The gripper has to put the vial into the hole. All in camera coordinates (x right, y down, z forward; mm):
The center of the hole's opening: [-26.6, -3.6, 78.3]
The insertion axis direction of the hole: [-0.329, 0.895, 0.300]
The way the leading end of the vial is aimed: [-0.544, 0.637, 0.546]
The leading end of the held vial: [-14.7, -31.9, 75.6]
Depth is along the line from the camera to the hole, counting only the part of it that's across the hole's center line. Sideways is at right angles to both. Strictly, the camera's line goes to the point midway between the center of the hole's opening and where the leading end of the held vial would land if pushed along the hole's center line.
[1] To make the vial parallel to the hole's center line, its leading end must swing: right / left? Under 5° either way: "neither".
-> Right
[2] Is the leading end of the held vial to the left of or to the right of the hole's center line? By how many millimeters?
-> Right, 3.4 mm
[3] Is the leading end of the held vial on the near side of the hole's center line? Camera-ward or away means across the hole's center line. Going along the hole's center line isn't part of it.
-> No
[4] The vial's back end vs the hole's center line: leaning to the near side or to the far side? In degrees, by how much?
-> Near side, 22°
